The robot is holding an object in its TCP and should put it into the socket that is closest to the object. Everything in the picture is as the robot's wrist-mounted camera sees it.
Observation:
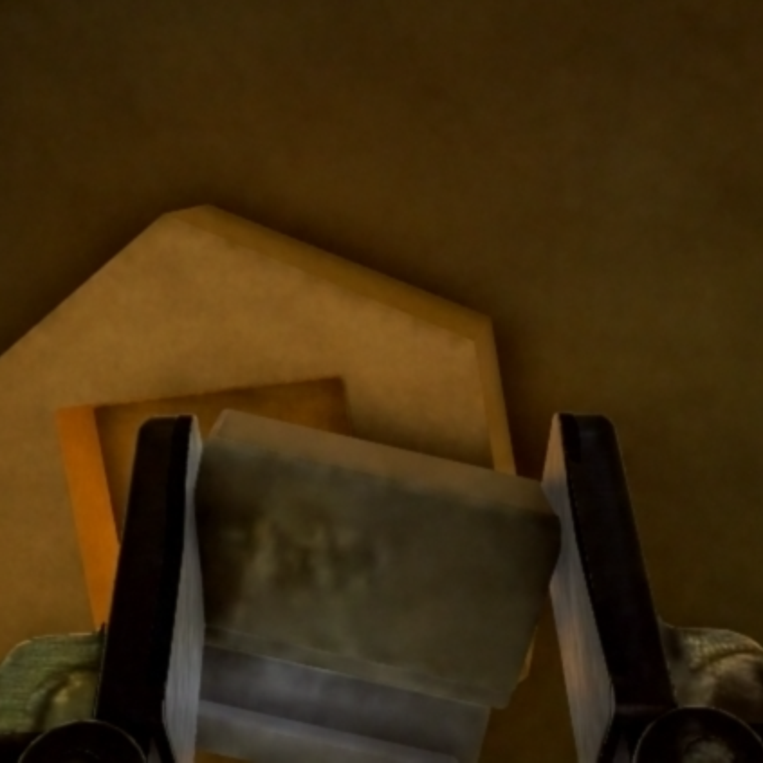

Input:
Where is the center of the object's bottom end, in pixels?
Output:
(346, 596)
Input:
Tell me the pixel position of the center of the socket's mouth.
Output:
(219, 537)
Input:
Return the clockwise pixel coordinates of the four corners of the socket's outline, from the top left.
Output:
(53, 408), (341, 373), (392, 672), (106, 689)
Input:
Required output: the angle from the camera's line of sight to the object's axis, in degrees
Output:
21°
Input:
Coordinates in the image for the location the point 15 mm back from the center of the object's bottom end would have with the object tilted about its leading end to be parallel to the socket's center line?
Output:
(317, 646)
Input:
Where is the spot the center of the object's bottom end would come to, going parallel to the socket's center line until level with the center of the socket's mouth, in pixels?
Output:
(363, 566)
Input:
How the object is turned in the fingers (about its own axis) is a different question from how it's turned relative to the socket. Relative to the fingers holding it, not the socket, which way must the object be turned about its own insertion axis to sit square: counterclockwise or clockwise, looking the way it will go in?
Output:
Counterclockwise
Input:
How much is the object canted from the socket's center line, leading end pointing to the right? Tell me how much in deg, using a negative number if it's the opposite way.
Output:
-13
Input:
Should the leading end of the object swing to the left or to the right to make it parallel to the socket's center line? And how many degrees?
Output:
right, 13°
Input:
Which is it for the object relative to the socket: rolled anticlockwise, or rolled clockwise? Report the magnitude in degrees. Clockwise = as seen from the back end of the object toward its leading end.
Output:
clockwise, 23°
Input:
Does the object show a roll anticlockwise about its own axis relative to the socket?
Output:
no
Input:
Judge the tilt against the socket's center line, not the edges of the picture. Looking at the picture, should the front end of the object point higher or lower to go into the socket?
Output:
higher
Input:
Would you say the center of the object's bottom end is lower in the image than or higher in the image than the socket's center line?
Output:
lower
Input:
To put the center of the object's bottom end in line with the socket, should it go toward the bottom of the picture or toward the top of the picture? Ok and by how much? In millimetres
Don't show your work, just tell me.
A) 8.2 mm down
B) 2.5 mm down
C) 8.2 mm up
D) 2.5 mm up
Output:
D
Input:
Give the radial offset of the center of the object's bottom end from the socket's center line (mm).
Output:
21.4 mm
